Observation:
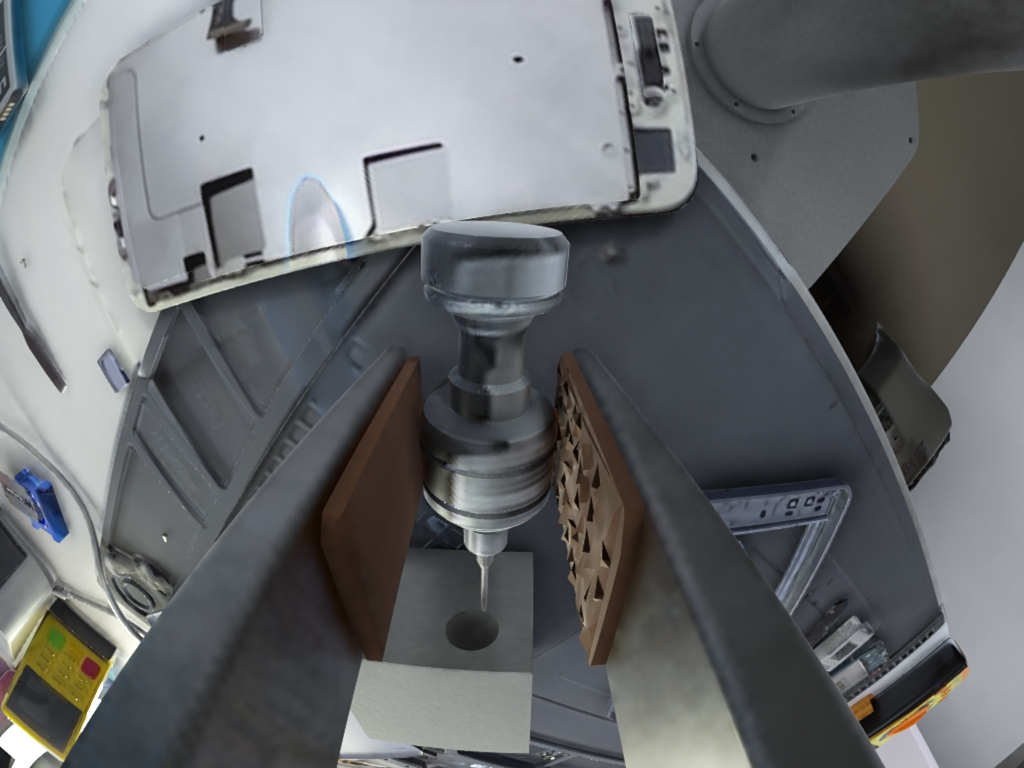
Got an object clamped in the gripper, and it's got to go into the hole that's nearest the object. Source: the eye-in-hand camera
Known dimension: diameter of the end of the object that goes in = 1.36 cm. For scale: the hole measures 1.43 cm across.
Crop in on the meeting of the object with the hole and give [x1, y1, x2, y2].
[360, 430, 620, 690]
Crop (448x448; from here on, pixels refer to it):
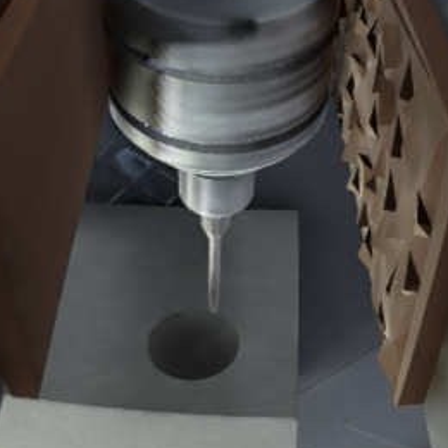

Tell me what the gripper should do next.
Tilt the object's back end 3° left and 4° to the far side, pivoting on its leading end. Shift the object 3.6 mm left and 1.2 mm to the near side. Then guide it straight in.

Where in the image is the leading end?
(213,311)

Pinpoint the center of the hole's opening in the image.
(193,343)

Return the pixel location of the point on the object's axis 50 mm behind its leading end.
(220,48)

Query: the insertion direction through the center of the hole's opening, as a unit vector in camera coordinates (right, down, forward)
[0.01, 0.92, 0.39]

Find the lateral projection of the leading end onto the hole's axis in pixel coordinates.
(190,319)

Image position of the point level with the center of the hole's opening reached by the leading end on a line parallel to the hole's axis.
(215,335)

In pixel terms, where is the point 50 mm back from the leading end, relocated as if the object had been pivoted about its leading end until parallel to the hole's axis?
(192,31)

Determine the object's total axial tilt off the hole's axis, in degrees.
5°
